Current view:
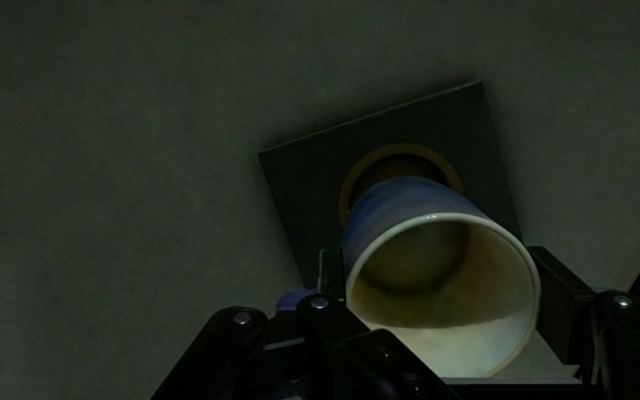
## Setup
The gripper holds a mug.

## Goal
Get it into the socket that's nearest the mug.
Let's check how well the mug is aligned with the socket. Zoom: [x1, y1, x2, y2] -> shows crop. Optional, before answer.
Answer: [270, 60, 530, 320]
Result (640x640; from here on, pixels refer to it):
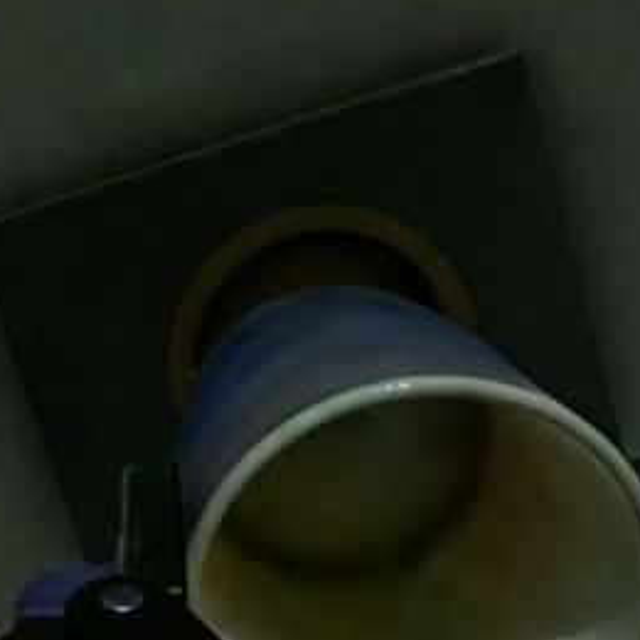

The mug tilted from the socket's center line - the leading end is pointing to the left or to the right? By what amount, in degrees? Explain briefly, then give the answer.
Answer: Leading end at (331, 429)
50 mm back along its center line: (393, 554)
If it were straight, that would be at (381, 529)
The difference has a component of 13.9 px to the right
At about 7.29 px/mm, that's 13.9 / 7.29 = 1.9 mm
Its rear end leans asin(1.9 / 50) = 2° that way, so its leading end points to the left
Final answer: Left, 2°

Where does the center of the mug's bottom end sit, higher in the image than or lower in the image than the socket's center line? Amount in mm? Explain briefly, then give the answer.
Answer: Leading end at (331, 429), socket at (323, 359)
Gap along the axis ≈ 65.9 mm
Pushed straight in, it lands at (292, 351)
Its miss has a component of 7.7 px toward the top of the picture
Scale that way ≈ 4.15 px/mm
Offset = 7.7 / 4.15 = 1.9 mm
Final answer: Higher, 1.9 mm

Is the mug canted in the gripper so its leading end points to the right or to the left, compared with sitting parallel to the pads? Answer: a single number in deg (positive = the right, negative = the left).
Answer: 0

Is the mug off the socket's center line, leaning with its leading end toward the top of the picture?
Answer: Yes

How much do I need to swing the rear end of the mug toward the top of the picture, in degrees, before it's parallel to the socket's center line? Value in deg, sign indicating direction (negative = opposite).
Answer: 4

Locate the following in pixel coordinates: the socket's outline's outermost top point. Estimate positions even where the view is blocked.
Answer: (328, 229)

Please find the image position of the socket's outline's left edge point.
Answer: (192, 358)

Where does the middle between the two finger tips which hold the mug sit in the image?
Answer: (383, 506)
